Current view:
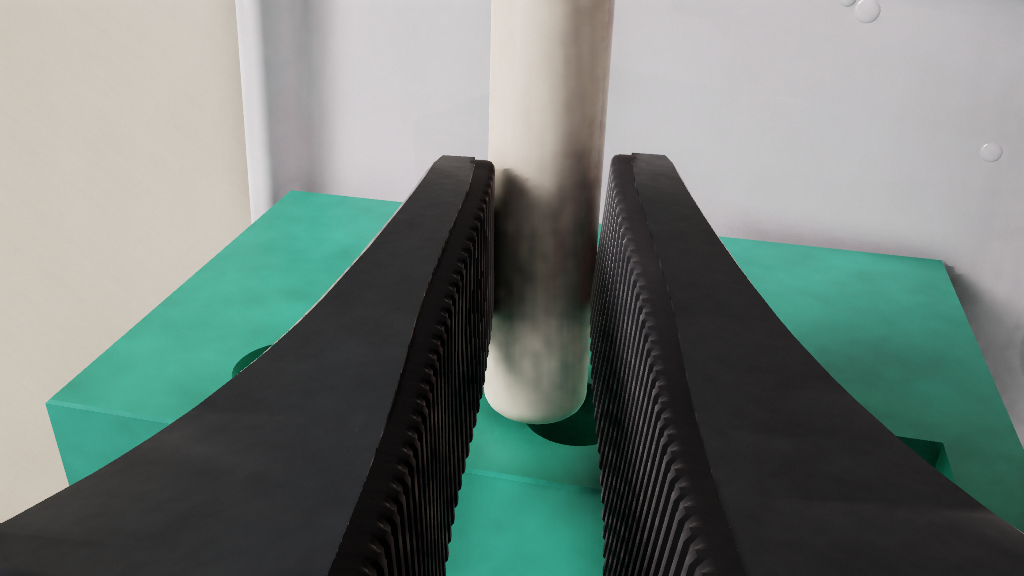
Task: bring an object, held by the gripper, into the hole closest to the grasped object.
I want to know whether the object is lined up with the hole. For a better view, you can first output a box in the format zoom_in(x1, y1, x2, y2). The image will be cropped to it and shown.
zoom_in(290, 100, 760, 570)
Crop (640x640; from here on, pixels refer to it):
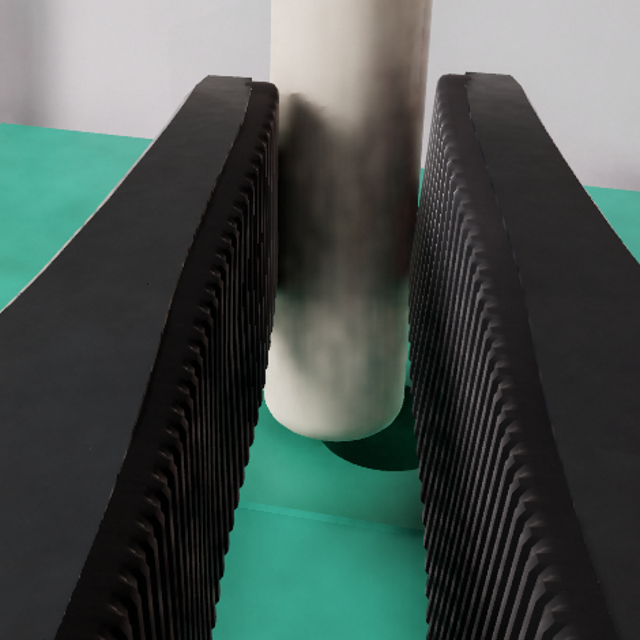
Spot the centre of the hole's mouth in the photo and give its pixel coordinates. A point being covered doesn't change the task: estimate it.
[388, 425]
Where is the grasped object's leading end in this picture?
[332, 414]
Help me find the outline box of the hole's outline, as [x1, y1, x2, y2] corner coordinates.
[316, 383, 460, 471]
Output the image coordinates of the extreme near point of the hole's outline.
[387, 471]
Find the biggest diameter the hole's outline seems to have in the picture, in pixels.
145 px
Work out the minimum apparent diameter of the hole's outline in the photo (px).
87 px
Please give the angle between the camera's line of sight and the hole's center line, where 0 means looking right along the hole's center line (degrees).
53°
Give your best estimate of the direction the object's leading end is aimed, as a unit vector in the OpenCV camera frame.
[-0.03, 0.92, 0.40]
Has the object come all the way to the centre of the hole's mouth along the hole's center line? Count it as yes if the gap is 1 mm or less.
Yes
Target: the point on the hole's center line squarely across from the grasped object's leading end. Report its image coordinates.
[388, 419]
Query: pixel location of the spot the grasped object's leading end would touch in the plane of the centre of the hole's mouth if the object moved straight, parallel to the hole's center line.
[332, 420]
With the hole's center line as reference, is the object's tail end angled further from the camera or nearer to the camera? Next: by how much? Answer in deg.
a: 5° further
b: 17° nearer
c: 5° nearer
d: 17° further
a
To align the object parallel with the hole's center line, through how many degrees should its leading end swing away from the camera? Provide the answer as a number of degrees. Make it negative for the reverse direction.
5
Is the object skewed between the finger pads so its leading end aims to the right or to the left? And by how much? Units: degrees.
Right, 1°
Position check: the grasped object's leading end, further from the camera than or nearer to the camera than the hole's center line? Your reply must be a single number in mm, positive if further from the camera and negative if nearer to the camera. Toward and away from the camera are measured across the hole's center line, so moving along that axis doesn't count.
0
